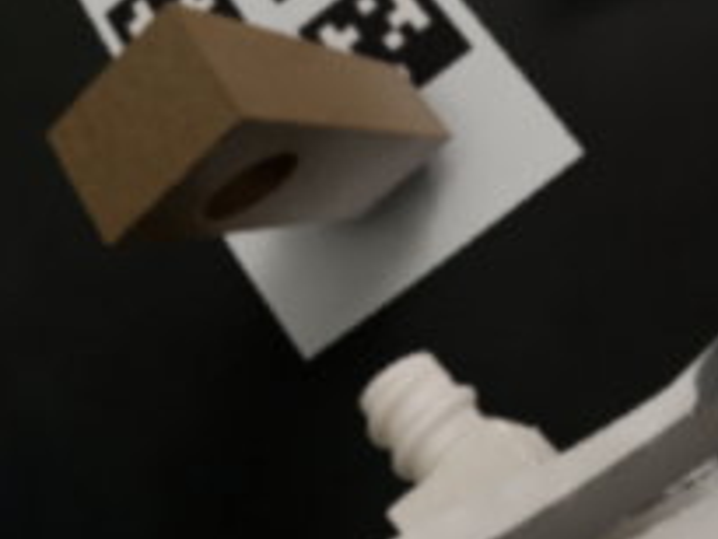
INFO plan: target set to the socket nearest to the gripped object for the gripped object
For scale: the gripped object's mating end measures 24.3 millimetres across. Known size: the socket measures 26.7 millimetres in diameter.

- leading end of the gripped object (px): (396, 381)
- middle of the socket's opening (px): (250, 187)
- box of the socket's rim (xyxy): [201, 152, 298, 221]
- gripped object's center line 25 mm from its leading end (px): (463, 467)
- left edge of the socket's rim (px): (203, 219)
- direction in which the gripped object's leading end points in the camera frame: [-0.57, -0.58, 0.58]
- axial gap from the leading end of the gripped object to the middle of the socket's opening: 55.8 mm
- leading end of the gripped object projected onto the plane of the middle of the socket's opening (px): (258, 184)
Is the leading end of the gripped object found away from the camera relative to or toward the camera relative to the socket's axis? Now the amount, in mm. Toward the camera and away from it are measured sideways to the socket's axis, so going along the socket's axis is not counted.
Unclear from this view: somewhere between 1.0 mm toward and 11.0 mm away. I'd look again from closer, or from another side.
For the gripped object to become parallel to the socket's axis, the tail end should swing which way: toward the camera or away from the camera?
away
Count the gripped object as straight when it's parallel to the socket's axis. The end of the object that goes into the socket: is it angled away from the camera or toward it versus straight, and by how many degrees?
Away from the camera, 20.1°
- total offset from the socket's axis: 2.4 mm
